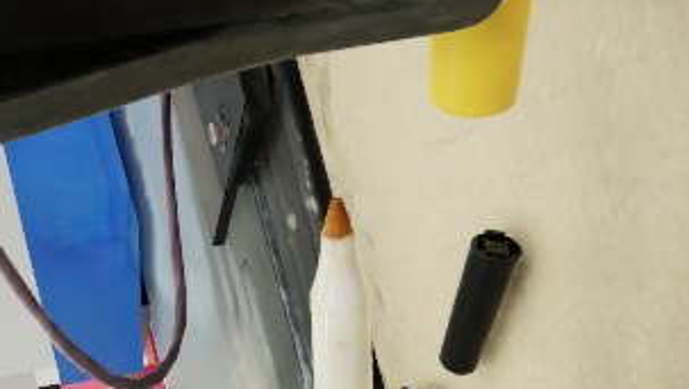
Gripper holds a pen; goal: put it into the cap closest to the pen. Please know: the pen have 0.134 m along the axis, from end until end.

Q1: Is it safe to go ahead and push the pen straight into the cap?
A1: No. Tilt the pen's rear end 9 deg to the far side, pivoting on its leading end. Shift the pen 16.2 mm right and 9.1 mm to the far side. Then slide it straight in.
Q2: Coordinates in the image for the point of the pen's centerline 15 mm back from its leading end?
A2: (340, 304)
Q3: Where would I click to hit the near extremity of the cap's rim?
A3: (474, 115)
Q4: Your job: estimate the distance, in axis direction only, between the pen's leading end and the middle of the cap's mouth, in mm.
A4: 8.3
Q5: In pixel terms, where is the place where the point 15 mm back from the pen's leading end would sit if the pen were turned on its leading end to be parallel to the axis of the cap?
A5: (341, 293)
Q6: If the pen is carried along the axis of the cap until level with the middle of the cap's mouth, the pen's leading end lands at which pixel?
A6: (334, 135)
